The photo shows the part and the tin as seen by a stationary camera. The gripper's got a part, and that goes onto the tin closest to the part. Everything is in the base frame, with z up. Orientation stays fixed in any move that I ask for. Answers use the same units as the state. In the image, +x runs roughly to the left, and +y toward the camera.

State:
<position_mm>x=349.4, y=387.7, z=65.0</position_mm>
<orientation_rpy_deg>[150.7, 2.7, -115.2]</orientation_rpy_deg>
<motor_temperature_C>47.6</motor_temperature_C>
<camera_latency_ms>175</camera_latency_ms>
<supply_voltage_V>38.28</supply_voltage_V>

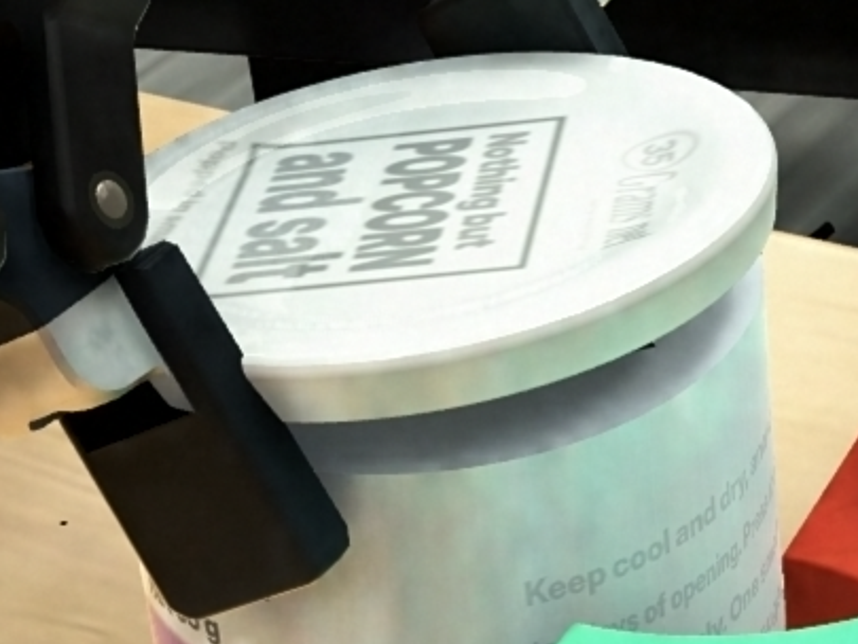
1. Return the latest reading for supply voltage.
38.28 V

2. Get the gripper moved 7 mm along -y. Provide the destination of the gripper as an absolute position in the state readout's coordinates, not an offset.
x=349.4, y=380.7, z=65.0

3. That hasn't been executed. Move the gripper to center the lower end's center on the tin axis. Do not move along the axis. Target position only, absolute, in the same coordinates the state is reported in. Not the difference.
x=349.6, y=384.5, z=65.0
